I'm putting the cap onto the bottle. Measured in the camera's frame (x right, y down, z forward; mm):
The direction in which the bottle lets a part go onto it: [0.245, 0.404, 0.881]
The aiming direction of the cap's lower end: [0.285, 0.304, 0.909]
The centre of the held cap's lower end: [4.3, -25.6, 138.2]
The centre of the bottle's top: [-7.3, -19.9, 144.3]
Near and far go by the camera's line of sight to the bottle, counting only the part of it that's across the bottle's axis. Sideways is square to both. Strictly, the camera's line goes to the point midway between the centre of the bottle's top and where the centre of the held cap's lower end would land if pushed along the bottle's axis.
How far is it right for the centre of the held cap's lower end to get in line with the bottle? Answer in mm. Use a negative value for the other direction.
-13.2

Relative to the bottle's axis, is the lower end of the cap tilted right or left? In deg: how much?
Right, 4.4 degrees

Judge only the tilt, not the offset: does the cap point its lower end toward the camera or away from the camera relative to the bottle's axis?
Away
